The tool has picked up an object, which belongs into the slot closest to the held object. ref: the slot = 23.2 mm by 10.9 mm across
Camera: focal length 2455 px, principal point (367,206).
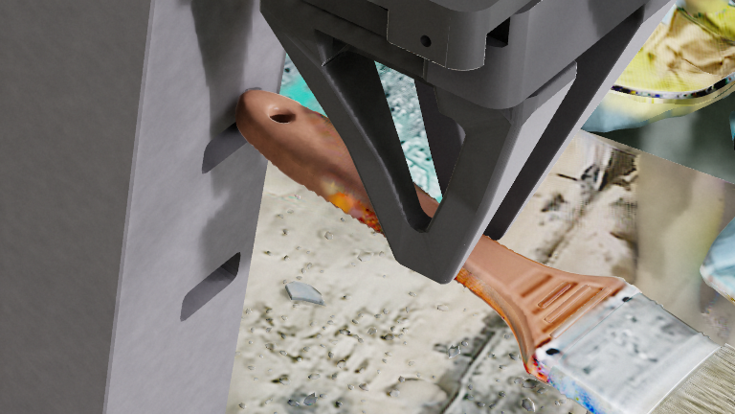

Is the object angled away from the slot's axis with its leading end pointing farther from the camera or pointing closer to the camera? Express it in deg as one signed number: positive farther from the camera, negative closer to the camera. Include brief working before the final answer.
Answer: If it were straight, the object would be seen about 66° from end-on
It's seen about 67° from end-on
Its back end leans 67 - 66 = 1° farther from the camera, so its leading end points closer to the camera
Final answer: -1
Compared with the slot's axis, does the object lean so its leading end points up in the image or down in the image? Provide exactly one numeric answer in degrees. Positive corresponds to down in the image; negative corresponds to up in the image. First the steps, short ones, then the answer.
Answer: Leading end at (240,101)
50 mm back along its center line: (409,212)
If it were straight, that would be at (410,209)
The difference has a component of 2.8 px down in the image
At about 4.39 px/mm, that's 2.8 / 4.39 = 0.6 mm
Its back end leans asin(0.6 / 50) = 1° that way, so its leading end points up in the image
Final answer: -1
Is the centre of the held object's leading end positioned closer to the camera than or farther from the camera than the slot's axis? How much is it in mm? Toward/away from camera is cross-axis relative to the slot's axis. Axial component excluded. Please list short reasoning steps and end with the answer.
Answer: Leading end at (240,101), slot at (233,137)
Gap along the axis ≈ 0.2 mm
Pushed straight in, it lands at (240,100)
Its miss has a component of 14.7 px closer to the camera
Scale that way ≈ 1.72 px/mm
Offset = 14.7 / 1.72 = 8.5 mm
Final answer: 8.5 mm closer
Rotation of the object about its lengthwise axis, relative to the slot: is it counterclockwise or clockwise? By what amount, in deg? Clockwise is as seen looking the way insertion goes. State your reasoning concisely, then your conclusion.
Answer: Across its leading end, its midline runs from (237,113) to (244,89)
Matched to the slot, that would run from (238,112) to (242,90)
So it's rolled about 8° clockwise
Final answer: 8° clockwise
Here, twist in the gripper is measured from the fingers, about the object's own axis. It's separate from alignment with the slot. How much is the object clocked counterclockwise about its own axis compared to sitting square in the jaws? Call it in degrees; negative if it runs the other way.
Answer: -6
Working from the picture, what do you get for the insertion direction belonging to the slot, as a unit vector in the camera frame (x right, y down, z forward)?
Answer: [-0.79, -0.51, 0.35]
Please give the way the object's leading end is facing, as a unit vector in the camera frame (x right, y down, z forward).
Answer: [-0.79, -0.52, 0.33]
